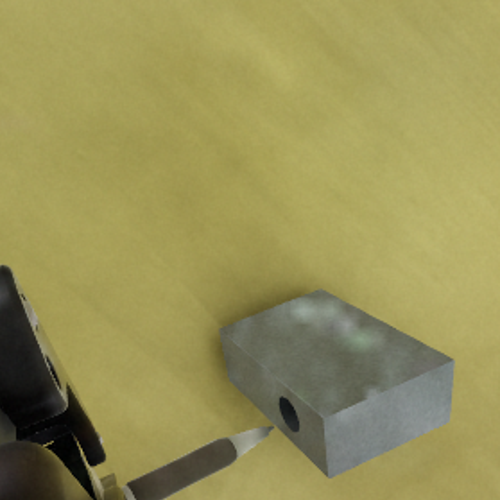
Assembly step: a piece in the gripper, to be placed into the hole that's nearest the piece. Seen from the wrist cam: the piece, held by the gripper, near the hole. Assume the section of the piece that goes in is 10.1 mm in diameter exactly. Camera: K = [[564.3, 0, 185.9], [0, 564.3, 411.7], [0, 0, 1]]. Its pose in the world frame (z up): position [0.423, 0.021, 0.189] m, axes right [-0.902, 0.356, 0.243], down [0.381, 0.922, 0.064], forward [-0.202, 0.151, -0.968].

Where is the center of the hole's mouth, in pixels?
(289,414)
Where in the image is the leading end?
(273,427)
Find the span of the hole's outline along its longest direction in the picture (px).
39
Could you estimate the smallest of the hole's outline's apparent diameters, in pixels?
14
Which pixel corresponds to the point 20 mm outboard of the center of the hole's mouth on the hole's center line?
(237,437)
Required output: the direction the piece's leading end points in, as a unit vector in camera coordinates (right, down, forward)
[0.85, -0.39, 0.35]
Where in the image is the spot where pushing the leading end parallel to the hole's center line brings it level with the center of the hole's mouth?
(284,422)
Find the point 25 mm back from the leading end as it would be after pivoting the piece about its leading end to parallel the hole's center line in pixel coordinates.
(210,455)
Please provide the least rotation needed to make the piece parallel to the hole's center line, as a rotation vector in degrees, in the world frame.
[0, 9, 0]
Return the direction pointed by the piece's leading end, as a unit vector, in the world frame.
[-0.99, -0.01, -0.16]
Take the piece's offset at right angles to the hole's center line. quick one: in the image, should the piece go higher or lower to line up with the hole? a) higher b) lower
a
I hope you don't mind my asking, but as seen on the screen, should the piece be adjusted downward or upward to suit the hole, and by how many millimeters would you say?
Upward, 1.8 mm
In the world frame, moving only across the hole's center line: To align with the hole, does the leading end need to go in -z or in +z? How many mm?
6.4 mm +z
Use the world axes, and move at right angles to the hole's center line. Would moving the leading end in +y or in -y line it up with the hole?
-y
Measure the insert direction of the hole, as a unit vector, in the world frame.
[-1.00, 0.00, 0.00]
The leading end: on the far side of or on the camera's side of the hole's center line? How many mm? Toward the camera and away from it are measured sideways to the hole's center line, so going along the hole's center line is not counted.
7.0 mm to the far side
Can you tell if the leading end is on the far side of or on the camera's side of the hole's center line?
far side
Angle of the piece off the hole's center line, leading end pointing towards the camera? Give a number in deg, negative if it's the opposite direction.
-9
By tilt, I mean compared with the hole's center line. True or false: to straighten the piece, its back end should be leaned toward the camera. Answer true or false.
false
